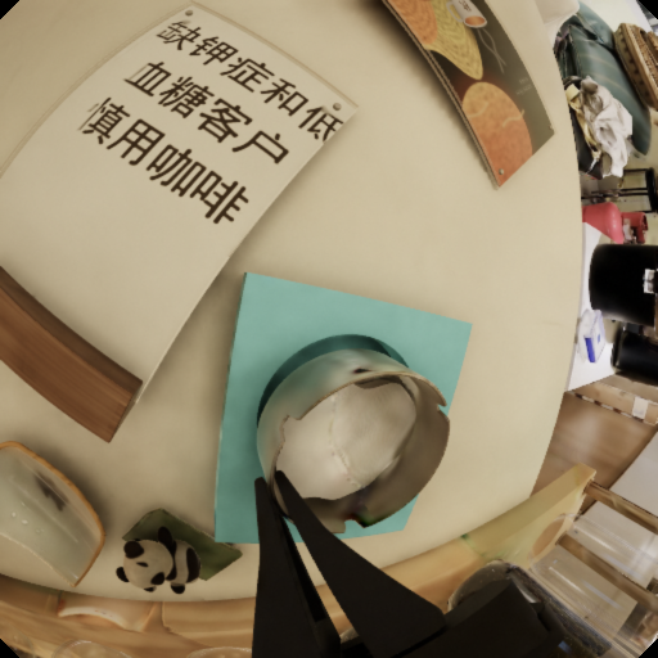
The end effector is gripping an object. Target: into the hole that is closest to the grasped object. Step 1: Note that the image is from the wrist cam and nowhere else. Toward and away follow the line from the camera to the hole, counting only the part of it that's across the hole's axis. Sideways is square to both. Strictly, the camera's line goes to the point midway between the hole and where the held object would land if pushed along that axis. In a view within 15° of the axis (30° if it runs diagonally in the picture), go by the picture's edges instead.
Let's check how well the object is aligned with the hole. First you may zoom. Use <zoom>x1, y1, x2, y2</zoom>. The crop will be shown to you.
<zoom>140, 290, 450, 600</zoom>
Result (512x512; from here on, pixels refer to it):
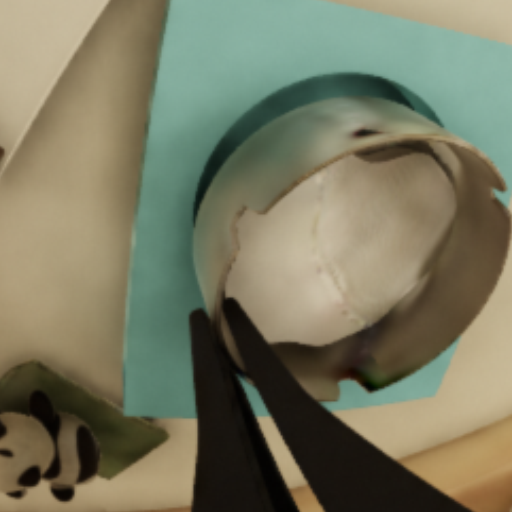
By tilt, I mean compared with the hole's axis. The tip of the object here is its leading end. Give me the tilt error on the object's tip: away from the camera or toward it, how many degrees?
Toward the camera, 5°
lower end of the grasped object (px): x=333, y=229
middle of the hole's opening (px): x=336, y=212
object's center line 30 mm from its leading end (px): x=382, y=289
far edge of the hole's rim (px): x=400, y=289
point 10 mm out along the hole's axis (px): x=349, y=227
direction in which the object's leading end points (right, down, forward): [-0.36, -0.23, 0.90]
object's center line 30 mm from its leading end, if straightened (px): x=377, y=284
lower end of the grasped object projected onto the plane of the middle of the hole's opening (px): x=327, y=221
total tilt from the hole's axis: 5°
